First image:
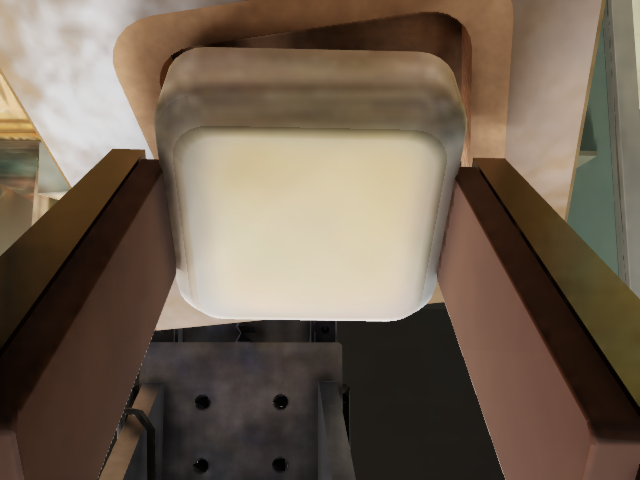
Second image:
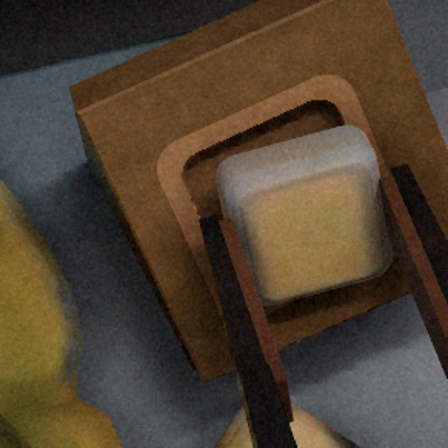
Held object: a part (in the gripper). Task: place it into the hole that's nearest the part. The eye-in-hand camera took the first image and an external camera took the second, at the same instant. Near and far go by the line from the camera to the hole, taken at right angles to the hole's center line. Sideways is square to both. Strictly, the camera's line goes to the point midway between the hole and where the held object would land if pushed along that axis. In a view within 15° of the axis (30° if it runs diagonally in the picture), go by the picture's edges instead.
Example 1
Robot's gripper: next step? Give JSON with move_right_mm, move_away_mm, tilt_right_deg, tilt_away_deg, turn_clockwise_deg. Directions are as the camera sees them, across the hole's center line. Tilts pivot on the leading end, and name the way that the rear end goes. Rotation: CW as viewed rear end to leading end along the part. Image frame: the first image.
{"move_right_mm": 2.6, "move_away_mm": 0.6, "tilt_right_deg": 1, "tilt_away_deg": 8, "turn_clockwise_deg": -11}
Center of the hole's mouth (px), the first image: (328, 151)
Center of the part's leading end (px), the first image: (309, 168)
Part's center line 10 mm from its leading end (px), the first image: (308, 217)
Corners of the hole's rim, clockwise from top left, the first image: (145, 51), (472, 4), (469, 228), (227, 254)
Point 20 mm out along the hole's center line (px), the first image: (332, 270)
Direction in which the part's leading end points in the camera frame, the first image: [0.00, -0.66, 0.75]
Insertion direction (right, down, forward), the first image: [-0.01, -0.76, 0.65]
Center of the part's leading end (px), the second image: (299, 205)
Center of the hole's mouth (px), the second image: (284, 200)
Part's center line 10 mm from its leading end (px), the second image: (310, 227)
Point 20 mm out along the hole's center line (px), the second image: (300, 232)
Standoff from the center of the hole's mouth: 3.8 mm
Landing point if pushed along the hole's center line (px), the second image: (296, 199)
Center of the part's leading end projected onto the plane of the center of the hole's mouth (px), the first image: (309, 148)
